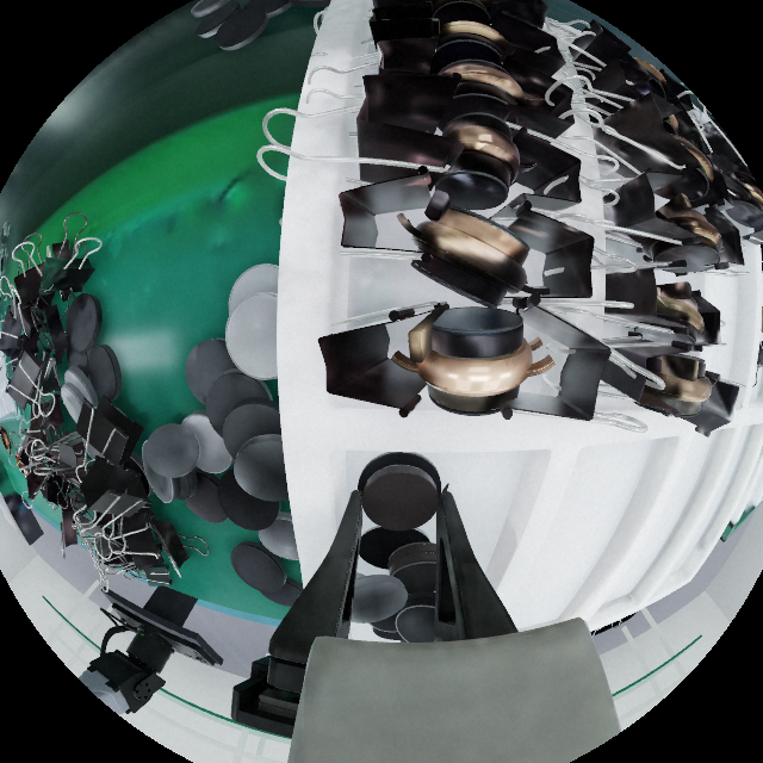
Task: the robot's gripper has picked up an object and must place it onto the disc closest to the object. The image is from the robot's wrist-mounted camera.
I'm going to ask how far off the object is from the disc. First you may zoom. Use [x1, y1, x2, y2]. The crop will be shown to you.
[290, 400, 460, 570]
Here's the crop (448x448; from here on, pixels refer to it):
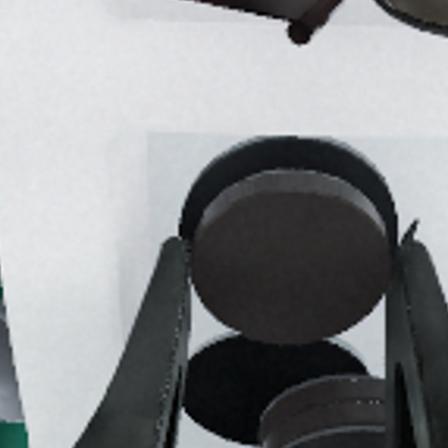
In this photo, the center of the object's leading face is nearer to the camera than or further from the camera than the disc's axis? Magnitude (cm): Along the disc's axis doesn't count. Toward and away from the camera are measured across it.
further, 0.01 cm
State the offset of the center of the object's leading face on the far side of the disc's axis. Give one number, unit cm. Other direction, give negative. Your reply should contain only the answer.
0.01
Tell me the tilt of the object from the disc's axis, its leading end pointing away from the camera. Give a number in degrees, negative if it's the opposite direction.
0.2
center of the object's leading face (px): [290, 249]
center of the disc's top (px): [290, 240]
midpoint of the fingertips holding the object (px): [293, 253]
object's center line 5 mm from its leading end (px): [290, 266]
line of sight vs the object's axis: 36.4°
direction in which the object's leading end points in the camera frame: [0.05, -0.25, 0.97]
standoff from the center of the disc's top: 0.26 cm
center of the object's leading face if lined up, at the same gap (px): [290, 249]
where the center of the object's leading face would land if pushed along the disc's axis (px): [290, 241]
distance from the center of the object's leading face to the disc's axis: 0.01 cm
